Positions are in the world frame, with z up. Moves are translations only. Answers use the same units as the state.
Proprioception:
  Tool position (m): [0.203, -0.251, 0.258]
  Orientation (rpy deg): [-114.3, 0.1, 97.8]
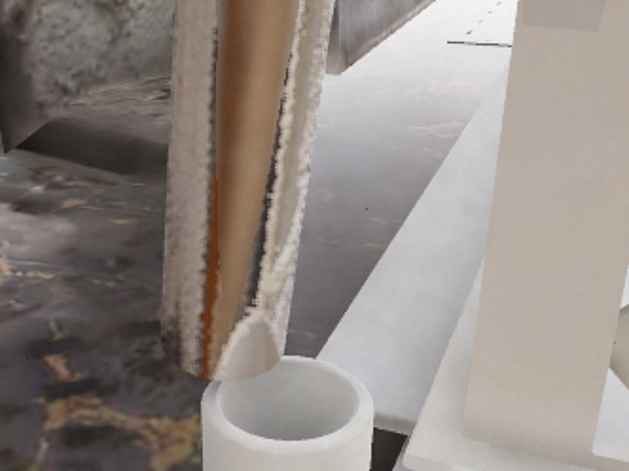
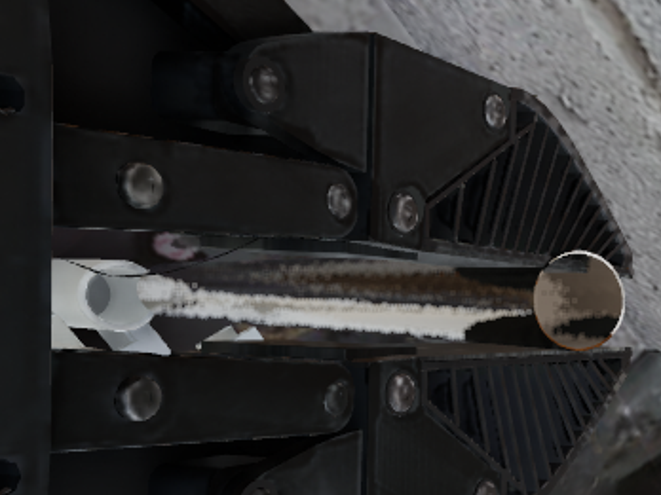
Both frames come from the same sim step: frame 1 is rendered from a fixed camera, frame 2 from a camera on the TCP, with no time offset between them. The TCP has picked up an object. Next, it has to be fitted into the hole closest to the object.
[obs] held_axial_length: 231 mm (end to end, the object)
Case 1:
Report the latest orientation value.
[-114.3, 0.1, 97.8]

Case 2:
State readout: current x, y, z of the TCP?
[0.203, -0.251, 0.258]

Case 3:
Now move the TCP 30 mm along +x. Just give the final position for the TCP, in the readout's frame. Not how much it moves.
[0.233, -0.251, 0.258]

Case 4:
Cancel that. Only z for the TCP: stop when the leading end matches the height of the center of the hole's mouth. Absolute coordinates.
[0.203, -0.251, 0.255]
